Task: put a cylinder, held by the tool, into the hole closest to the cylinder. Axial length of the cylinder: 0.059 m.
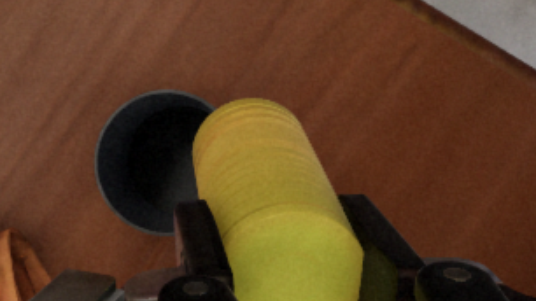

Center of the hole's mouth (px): [166, 162]
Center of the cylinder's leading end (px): [248, 150]
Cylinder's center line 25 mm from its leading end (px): [263, 195]
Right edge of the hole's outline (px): [236, 163]
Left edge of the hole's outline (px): [97, 162]
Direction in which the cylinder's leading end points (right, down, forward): [0.00, -0.43, 0.90]
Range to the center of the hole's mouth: 23.4 cm
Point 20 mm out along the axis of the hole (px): [159, 164]
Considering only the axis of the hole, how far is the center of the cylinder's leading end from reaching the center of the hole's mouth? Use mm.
Hard to tell when looking along the axis: about 15 to 40 mm. A side view would help.
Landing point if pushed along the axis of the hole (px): [248, 150]
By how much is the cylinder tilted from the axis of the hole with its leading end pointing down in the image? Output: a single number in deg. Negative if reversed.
-25
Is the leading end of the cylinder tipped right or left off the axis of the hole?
Left
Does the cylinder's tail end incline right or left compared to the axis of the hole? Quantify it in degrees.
7° right
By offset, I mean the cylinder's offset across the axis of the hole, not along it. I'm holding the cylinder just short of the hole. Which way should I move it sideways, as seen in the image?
Left.
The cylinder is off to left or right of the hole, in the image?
Right
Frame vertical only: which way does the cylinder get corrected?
Toward the bottom
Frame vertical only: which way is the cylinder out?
Toward the top
